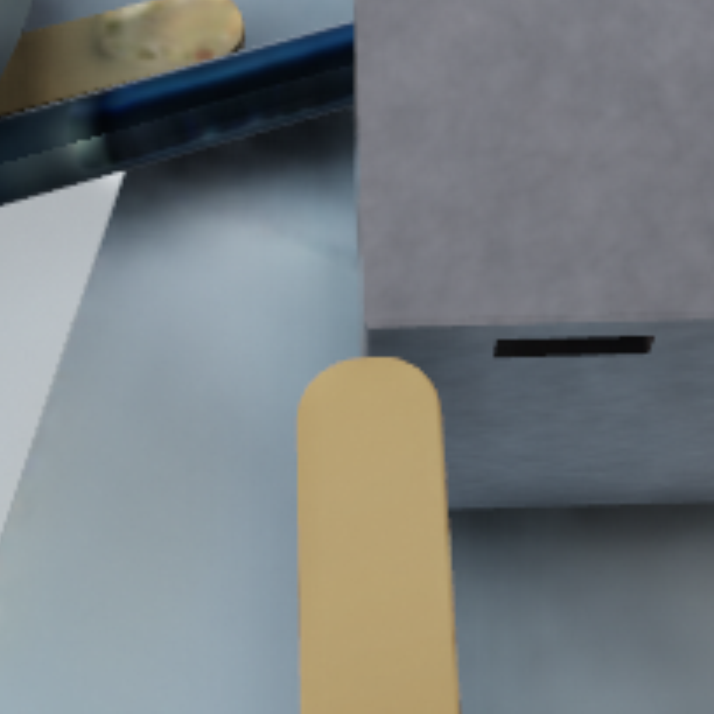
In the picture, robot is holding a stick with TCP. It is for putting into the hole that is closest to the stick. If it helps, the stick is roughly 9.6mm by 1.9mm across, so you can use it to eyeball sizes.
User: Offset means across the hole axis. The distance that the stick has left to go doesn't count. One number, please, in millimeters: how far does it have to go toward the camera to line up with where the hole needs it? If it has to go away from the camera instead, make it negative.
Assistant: -4.5 mm

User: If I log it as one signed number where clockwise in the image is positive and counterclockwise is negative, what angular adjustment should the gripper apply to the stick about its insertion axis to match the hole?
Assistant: 7°

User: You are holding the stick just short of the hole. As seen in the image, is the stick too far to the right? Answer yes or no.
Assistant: No

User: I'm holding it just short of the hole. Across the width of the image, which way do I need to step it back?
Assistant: To the right.

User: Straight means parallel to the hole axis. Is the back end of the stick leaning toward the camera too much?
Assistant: Yes

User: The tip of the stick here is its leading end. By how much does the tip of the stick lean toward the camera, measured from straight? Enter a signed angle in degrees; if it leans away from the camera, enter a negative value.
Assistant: -6°
